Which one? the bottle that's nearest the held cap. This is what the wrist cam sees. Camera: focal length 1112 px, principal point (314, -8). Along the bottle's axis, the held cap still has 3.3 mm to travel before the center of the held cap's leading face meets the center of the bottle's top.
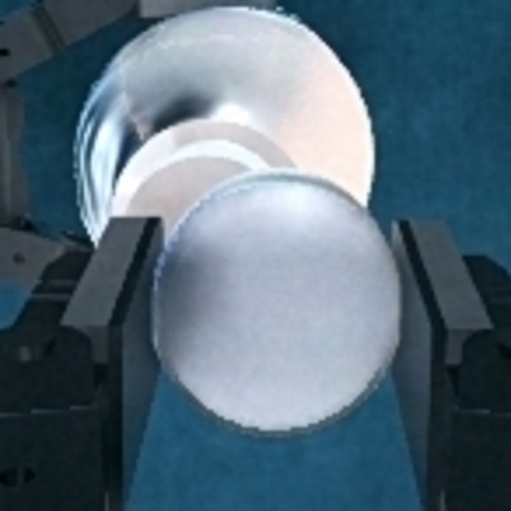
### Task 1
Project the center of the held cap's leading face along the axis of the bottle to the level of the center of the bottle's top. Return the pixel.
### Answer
(276, 272)

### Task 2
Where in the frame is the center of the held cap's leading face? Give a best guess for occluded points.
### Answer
(277, 278)

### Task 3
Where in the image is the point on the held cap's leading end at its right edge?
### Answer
(389, 277)

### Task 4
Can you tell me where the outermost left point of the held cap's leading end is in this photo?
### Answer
(163, 279)

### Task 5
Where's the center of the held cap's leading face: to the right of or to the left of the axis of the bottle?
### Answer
Right

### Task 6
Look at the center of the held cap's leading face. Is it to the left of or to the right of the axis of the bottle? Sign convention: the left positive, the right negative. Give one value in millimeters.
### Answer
-10.4

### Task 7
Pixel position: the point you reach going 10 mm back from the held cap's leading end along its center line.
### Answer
(276, 298)

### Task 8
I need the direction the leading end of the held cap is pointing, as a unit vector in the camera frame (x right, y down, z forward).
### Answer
[-0.03, -0.01, 1.00]

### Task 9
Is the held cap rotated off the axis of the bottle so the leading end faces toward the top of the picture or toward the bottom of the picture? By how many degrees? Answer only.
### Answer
1° up

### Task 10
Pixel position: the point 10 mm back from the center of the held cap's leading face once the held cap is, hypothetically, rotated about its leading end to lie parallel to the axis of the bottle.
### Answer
(277, 297)

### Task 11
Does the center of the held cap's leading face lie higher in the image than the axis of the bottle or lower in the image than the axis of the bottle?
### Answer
Lower

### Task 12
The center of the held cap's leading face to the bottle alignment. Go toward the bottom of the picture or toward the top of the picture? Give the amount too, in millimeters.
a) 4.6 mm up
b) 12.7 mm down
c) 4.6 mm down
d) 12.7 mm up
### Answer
a

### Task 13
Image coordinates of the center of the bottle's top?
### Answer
(205, 241)
